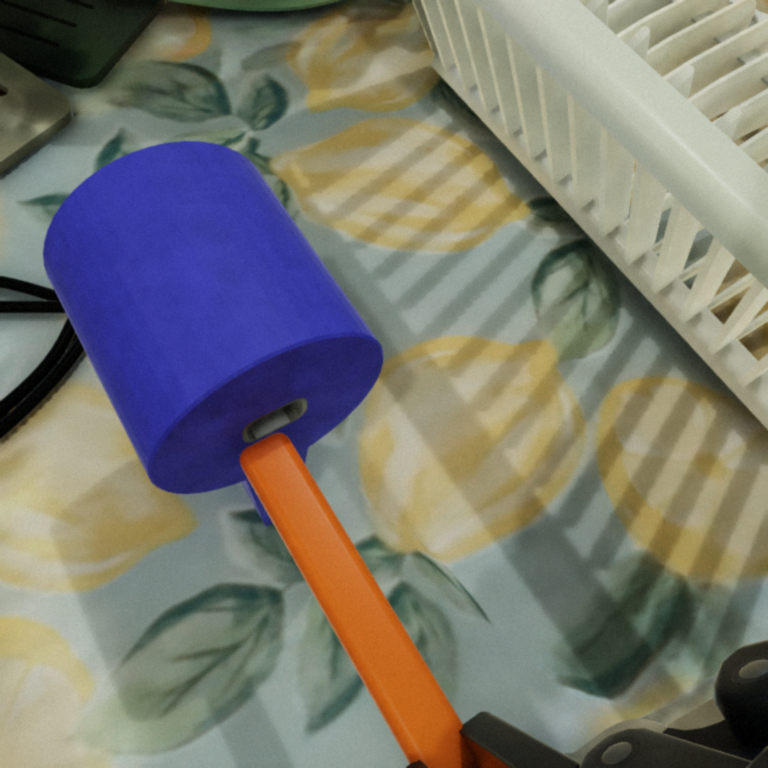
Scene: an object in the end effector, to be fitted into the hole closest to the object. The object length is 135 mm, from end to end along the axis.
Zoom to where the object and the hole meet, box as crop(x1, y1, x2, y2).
crop(120, 340, 360, 580)
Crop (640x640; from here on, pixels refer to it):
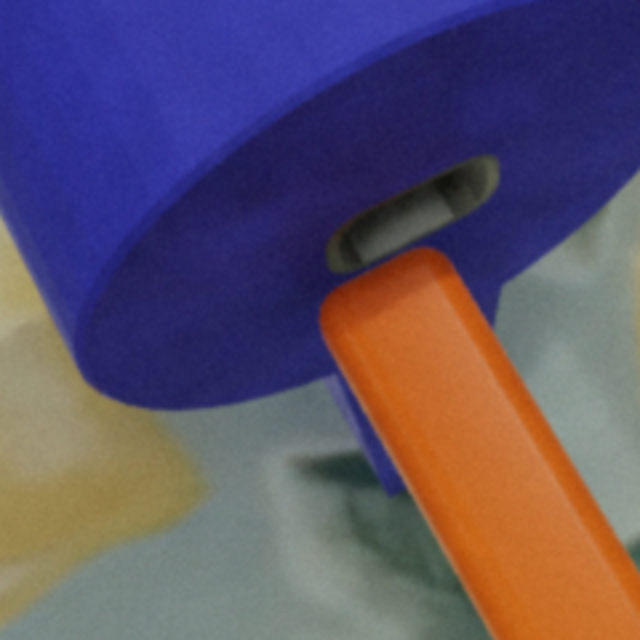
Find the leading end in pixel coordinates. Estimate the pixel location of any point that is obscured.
[373, 276]
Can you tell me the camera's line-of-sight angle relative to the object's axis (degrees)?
68.7°
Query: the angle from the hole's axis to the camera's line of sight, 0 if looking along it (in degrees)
68.2°
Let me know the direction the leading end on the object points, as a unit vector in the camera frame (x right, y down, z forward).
[-0.54, -0.77, 0.34]
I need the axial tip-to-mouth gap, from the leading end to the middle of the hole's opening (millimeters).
3 mm
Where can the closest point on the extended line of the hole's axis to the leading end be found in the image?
[432, 245]
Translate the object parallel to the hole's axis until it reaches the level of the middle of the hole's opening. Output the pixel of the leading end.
[355, 245]
